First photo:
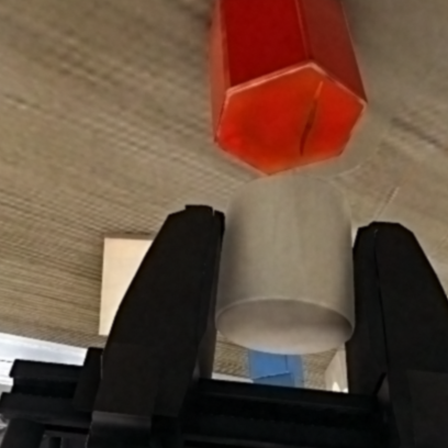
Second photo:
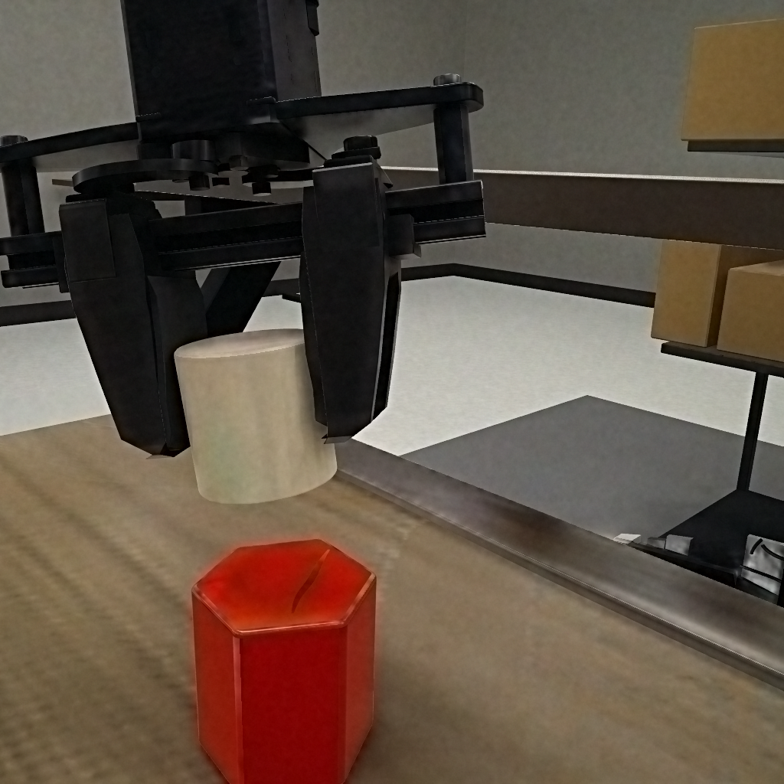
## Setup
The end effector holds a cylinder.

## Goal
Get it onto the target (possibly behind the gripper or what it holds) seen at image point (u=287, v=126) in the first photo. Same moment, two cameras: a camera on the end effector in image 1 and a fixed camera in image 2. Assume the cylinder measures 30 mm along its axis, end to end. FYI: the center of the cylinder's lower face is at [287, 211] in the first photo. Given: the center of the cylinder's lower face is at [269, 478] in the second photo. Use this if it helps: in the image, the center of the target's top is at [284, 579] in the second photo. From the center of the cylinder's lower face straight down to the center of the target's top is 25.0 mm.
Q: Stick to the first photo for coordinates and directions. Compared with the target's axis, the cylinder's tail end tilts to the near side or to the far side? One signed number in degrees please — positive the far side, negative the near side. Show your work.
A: Leading end at [287, 211]
30 mm back along its center line: [282, 329]
If it were straight, that would be at [303, 332]
The difference has a component of 2.9 px to the near side
At about 1.68 px/mm, that's 2.9 / 1.68 = 1.7 mm
Its tail end leans asin(1.7 / 30) = 3° that way, so its leading end points to the far side
Answer: -3
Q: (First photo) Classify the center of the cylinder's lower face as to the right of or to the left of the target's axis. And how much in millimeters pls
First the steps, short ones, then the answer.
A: Leading end at [287, 211], target at [287, 126]
Gap along the axis ≈ 25.0 mm
Pushed straight on, it lands at [276, 132]
Its miss has a component of 11.1 px left
Scale that way ≈ 3.85 px/mm
Offset = 11.1 / 3.85 = 2.9 mm
Answer: 2.9 mm left
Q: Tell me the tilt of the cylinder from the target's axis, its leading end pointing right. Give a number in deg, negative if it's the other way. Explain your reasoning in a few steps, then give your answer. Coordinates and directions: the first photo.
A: Leading end at [287, 211]
30 mm back along its center line: [282, 329]
If it were straight, that would be at [303, 332]
The difference has a component of 20.2 px left
At about 4.82 px/mm, that's 20.2 / 4.82 = 4.2 mm
Its tail end leans asin(4.2 / 30) = 8° that way, so its leading end points right
Answer: 8
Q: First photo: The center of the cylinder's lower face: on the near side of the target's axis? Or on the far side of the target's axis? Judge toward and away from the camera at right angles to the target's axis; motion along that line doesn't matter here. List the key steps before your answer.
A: The first photo: leading end at [287, 211], target at [287, 126]
The second photo: leading end at [269, 478], target at [284, 579]
Let g be the gap along the axis, d the offset away from the first photo's camera, and s the offset to the right in the first photo
s ≈ -2.9 mm
In the first photo it looks 19.9 mm out along the axis: 0.76 g + 0.65 d + 0.01 s = 19.9
In the second photo it looks 21.0 mm out along the axis: 0.86 g - 0.5 d - 0.05 s = 21.0
Solving: g = 25.0 mm, d = 1.4 mm
Answer: Far side
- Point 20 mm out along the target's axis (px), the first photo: [296, 189]
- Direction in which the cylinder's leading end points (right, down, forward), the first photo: [0.12, -0.82, 0.56]
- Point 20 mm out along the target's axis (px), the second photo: [283, 497]
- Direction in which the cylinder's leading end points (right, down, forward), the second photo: [0.11, 0.97, 0.23]
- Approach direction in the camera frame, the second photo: [-0.03, 0.96, 0.28]
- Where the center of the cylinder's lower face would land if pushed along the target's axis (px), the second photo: [270, 582]
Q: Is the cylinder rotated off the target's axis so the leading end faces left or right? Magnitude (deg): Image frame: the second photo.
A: 8° right
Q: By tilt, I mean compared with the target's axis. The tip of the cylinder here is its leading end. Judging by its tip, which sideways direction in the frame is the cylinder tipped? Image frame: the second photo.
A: Right
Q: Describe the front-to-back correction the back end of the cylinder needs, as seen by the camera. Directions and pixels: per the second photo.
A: Leaning toward the camera
